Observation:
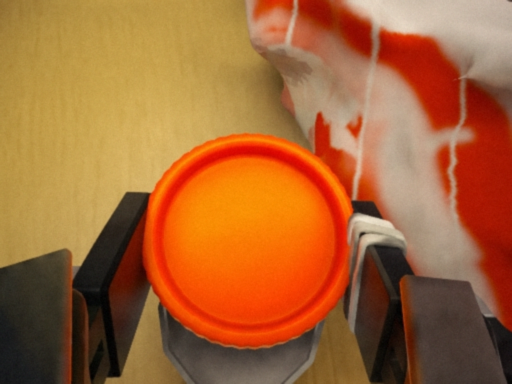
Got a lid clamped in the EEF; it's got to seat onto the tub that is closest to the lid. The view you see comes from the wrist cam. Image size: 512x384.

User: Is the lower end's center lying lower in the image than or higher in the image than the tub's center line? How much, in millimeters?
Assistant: Higher, 17.1 mm

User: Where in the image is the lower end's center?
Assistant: (249, 240)

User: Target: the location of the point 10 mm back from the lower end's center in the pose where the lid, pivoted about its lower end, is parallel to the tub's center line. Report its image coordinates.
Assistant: (249, 231)

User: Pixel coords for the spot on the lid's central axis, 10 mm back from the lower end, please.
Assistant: (250, 230)

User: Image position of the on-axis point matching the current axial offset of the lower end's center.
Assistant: (241, 310)

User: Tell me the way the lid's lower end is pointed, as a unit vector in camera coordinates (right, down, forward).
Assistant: [-0.04, 0.33, 0.94]

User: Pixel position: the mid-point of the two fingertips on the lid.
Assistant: (250, 224)

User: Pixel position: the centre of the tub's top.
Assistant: (241, 312)

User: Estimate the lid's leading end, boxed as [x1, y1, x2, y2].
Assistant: [146, 147, 351, 349]

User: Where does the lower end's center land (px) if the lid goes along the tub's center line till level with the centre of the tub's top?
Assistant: (249, 250)
